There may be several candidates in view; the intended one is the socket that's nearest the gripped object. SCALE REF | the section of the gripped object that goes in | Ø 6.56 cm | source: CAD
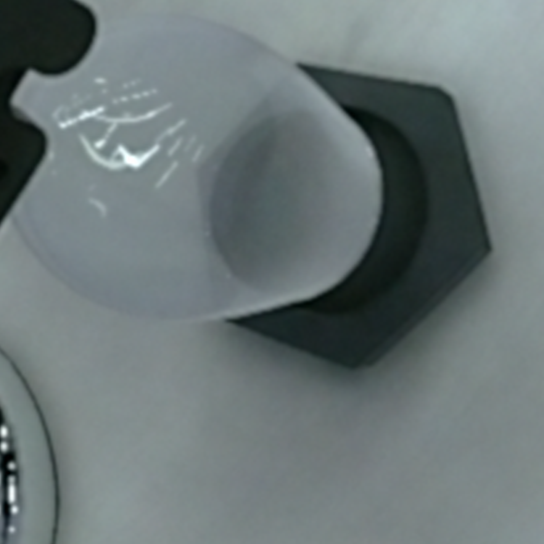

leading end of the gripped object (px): (288, 201)
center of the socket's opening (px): (324, 208)
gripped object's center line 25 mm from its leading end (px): (243, 188)
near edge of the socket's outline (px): (424, 231)
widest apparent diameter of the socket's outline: 215 px
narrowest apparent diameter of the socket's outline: 192 px
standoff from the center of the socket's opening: 6.8 mm
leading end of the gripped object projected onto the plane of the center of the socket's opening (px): (298, 203)
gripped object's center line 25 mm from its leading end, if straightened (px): (247, 190)

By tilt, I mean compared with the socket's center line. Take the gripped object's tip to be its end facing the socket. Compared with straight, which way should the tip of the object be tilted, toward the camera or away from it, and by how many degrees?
Away from the camera, 3°

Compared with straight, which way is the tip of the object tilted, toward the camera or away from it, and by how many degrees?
Toward the camera, 3°

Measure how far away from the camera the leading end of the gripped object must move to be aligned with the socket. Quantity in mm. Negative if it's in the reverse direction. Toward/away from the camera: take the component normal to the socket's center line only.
-9.1

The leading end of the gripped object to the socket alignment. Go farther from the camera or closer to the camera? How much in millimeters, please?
9.1 mm closer

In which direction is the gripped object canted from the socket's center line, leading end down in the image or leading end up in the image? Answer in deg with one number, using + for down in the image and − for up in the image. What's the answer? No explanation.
0
